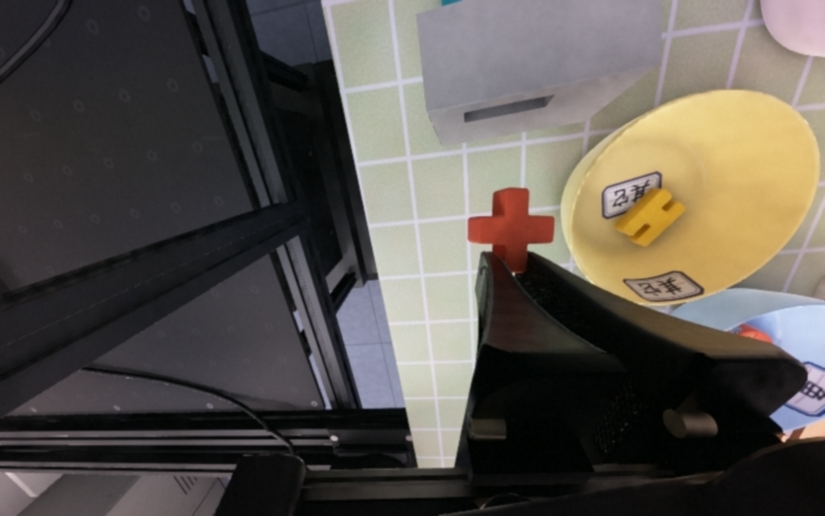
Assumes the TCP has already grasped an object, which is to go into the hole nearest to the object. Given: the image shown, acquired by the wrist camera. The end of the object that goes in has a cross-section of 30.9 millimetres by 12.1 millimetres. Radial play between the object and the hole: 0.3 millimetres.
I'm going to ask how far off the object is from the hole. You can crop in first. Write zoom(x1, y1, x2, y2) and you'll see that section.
zoom(420, 30, 700, 310)
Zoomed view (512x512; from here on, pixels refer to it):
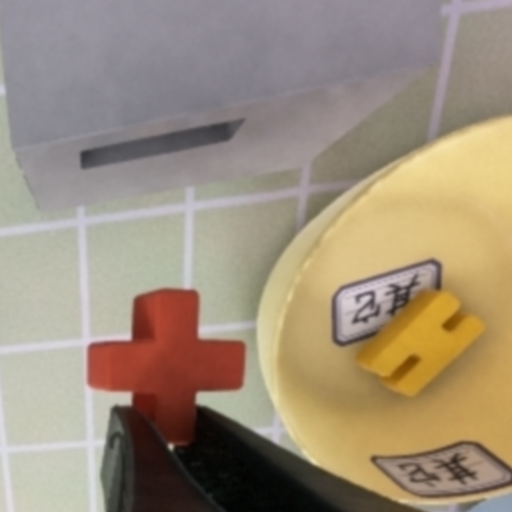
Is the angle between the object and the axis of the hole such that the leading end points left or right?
Right
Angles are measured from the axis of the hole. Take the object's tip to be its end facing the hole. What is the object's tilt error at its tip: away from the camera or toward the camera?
The tip is off by 3.5° away from the camera.
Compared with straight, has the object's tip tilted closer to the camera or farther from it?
Farther from the camera.
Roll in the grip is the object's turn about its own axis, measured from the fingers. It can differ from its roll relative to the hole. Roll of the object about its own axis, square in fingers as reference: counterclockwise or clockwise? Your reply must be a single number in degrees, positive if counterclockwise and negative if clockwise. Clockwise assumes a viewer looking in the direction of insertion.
-7.9
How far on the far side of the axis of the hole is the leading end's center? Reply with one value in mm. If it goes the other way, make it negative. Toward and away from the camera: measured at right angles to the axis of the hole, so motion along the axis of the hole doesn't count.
0.5
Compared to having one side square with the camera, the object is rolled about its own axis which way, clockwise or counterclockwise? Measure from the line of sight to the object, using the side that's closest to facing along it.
Clockwise
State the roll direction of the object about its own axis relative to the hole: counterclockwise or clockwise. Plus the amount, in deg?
Clockwise, 21.6°
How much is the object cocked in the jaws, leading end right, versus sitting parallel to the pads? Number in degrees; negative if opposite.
-1.1
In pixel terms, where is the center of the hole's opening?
[156, 146]
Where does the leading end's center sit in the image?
[164, 291]
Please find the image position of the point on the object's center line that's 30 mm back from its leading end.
[161, 426]
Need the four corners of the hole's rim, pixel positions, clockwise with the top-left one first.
[79, 150], [247, 117], [229, 141], [81, 170]
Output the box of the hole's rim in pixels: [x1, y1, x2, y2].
[79, 117, 247, 170]
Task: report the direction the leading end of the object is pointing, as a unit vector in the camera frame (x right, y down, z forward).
[-0.02, -0.99, -0.12]
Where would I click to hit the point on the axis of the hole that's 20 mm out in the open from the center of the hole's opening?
[162, 244]
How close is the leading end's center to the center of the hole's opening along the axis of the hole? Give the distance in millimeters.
29.7 mm
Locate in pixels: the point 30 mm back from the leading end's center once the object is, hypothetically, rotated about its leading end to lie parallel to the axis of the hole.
[173, 425]
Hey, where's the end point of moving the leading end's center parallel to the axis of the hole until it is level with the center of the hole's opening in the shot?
[155, 147]
